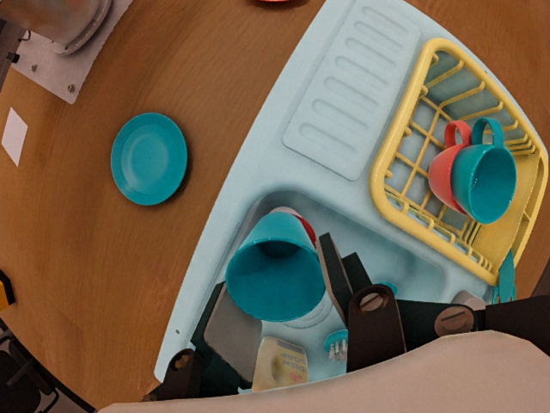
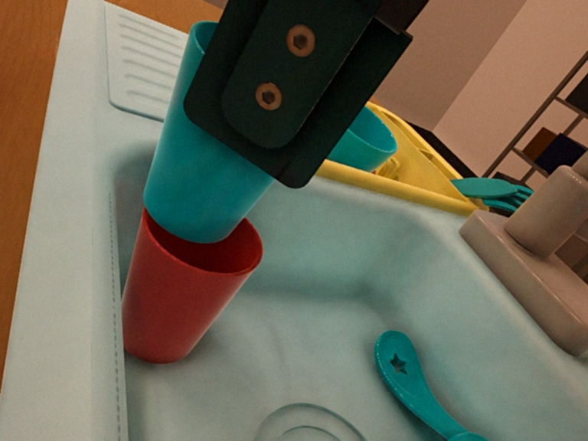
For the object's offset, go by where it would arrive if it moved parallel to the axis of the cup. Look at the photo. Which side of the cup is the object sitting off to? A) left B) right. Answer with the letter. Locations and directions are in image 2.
A
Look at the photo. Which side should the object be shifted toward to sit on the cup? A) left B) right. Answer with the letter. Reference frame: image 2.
B
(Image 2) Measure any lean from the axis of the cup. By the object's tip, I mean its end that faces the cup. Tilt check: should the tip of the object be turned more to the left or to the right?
right
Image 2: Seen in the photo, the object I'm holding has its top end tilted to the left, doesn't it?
No
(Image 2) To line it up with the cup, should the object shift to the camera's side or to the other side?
the camera's side
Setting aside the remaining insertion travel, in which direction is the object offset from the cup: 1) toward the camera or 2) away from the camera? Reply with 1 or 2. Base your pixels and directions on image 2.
2
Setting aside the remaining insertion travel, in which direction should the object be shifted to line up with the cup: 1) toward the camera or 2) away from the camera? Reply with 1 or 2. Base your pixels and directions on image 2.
1
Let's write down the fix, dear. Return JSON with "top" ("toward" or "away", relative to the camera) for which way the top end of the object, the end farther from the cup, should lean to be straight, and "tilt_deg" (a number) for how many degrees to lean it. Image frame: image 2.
{"top": "away", "tilt_deg": 4}
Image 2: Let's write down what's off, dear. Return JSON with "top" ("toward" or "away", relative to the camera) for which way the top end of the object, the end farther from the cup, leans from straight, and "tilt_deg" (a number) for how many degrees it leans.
{"top": "toward", "tilt_deg": 4}
